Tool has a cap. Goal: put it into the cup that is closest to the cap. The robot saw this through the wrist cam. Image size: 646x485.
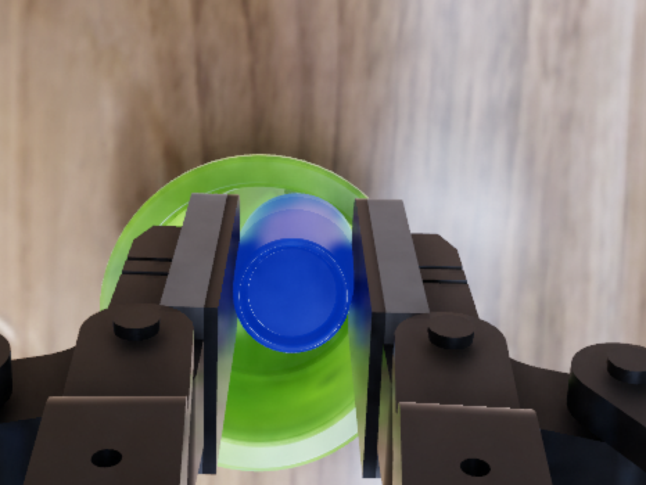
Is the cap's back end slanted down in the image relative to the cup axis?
Yes
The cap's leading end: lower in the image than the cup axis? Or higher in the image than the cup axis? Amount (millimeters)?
Higher, 11.3 mm
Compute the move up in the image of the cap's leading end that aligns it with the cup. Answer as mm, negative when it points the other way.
-11.3
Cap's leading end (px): (296, 250)
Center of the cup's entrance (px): (258, 315)
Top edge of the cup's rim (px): (258, 186)
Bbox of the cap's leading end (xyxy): [237, 192, 355, 308]
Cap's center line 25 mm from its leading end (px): (292, 291)
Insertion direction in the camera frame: [-0.02, -0.04, 1.00]
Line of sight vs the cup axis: 13°
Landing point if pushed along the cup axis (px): (297, 245)
